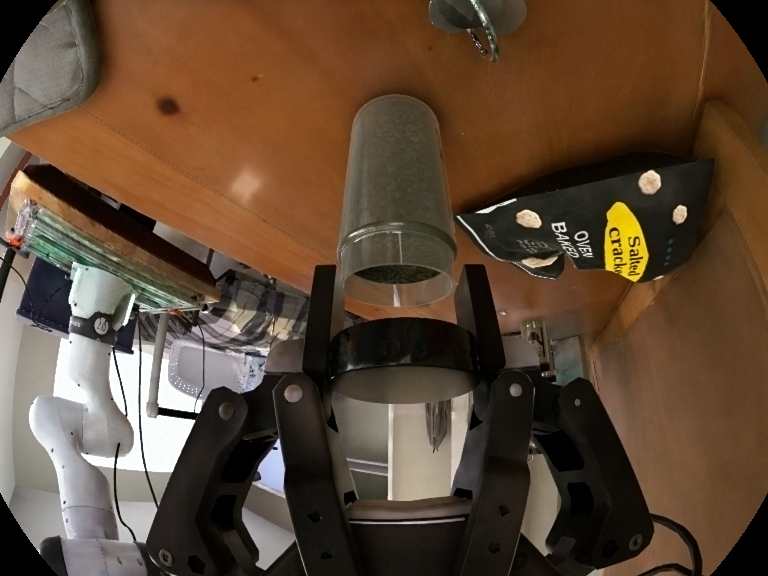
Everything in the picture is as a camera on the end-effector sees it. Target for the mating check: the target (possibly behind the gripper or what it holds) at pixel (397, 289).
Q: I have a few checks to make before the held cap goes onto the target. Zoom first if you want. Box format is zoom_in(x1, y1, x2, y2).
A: zoom_in(270, 200, 490, 420)
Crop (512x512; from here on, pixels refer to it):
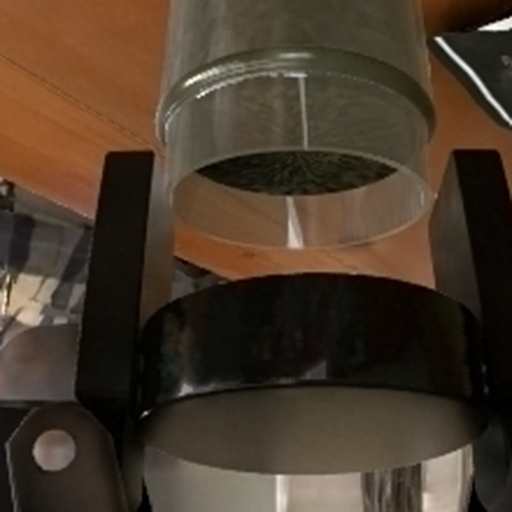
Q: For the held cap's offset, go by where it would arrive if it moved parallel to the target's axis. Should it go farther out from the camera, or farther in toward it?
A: Farther out from the camera, 5.4 mm.
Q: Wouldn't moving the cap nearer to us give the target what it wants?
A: No
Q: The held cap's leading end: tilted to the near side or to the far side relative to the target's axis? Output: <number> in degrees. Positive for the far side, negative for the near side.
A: 11
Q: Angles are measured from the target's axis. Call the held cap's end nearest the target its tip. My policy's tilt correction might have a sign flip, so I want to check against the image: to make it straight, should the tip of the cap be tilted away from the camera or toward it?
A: The tip should be tilted toward the camera.
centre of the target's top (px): (296, 207)
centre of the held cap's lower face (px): (310, 350)
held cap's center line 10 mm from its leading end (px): (311, 423)
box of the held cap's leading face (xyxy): [141, 270, 481, 401]
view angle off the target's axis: 68°
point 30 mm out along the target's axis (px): (297, 411)
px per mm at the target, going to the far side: 2.5
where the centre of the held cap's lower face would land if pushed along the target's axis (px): (309, 192)
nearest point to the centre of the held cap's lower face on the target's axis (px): (297, 357)
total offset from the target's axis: 5.7 mm
